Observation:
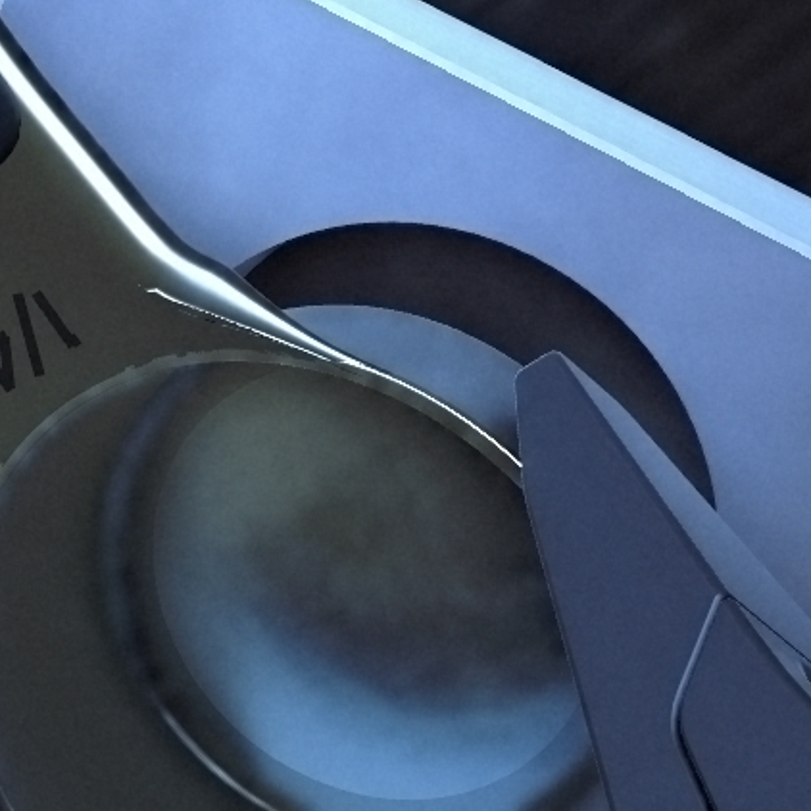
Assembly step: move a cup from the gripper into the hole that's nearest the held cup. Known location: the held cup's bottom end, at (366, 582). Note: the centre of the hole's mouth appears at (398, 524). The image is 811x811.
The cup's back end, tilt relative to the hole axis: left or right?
Left
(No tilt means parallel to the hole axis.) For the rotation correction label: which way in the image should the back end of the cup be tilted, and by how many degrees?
Right, 3°
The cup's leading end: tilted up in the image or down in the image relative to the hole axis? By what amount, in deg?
Up, 3°
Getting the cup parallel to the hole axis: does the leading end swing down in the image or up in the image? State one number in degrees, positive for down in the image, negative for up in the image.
3
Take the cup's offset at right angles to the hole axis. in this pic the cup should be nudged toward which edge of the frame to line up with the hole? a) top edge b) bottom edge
a
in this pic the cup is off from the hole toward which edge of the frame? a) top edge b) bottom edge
b
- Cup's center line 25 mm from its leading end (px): (272, 704)
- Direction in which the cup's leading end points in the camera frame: [0.39, -0.21, 0.90]
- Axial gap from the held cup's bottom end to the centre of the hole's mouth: 3.1 mm
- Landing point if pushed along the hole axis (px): (374, 571)
